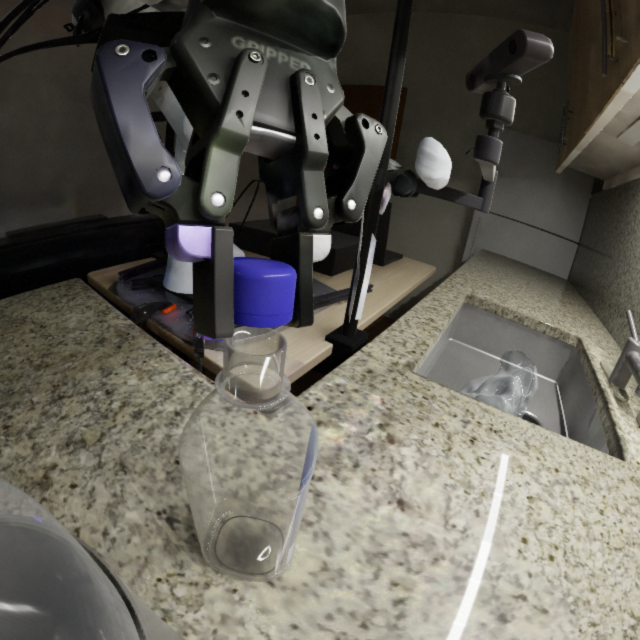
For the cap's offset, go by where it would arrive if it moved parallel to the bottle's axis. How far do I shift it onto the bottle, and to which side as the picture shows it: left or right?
1.6 mm to the right
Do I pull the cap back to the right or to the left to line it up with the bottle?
right
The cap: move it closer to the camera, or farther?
Closer
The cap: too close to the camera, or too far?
Too far
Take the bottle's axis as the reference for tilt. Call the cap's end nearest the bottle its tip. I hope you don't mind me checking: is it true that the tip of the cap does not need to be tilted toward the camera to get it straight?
Yes
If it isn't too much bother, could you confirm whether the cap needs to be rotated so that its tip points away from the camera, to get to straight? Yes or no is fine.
Yes
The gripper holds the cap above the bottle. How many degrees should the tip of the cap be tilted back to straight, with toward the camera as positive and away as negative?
-6.8°
